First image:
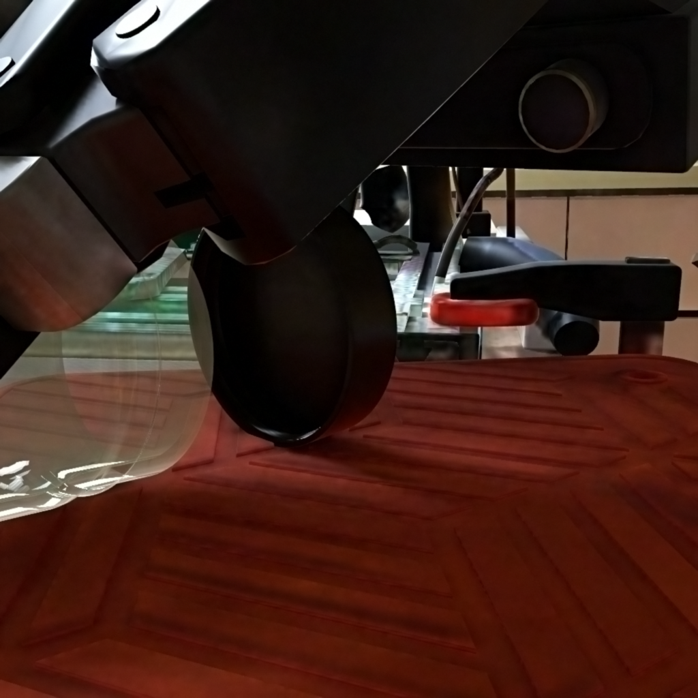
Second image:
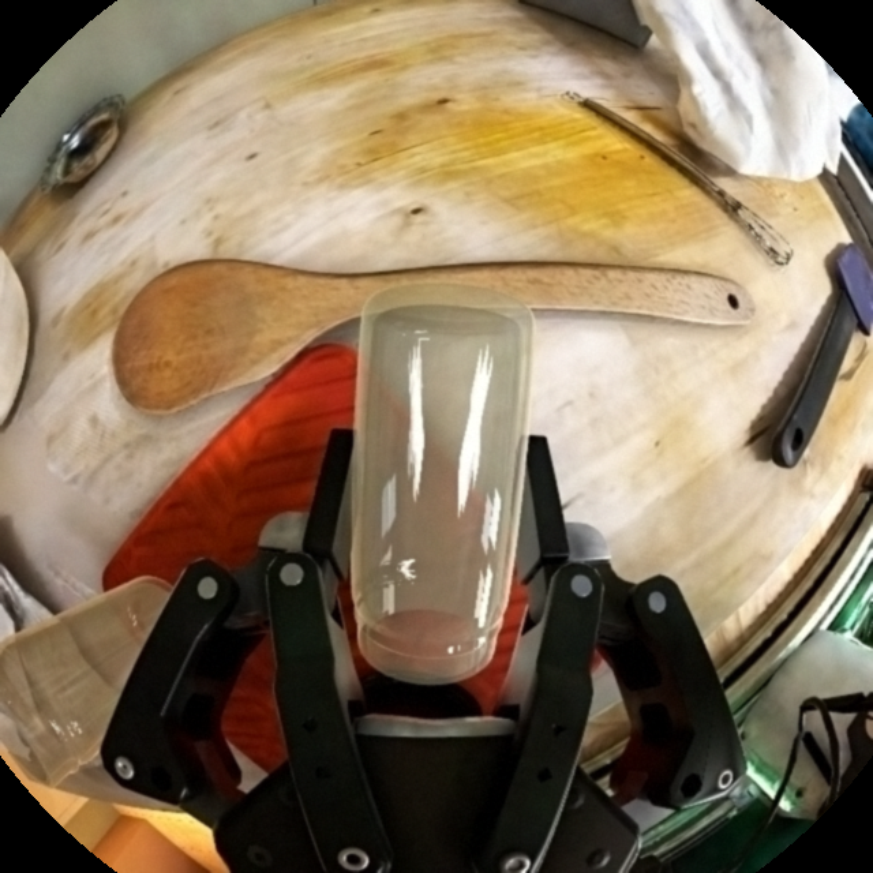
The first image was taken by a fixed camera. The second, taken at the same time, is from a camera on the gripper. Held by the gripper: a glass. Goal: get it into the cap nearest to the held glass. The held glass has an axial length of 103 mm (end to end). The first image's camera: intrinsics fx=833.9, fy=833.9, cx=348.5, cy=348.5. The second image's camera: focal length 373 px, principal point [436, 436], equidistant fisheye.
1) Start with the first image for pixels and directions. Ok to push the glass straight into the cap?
Not yet. Tilt the glass's tail end 6° toward the bottom of the picture and 7° further from the camera, pivoting on its leading end. Then slide it straight in.
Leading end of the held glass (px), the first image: [126, 348]
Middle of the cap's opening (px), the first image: [261, 323]
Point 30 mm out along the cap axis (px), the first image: [127, 351]
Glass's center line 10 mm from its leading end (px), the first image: [75, 352]
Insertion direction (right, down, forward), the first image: [0.70, -0.18, 0.69]
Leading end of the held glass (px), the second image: [426, 640]
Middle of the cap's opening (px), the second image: [413, 706]
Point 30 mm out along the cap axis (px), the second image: [426, 639]
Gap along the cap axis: 30.1 mm
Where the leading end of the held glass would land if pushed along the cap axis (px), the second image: [414, 707]
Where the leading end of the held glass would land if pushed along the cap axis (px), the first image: [261, 321]
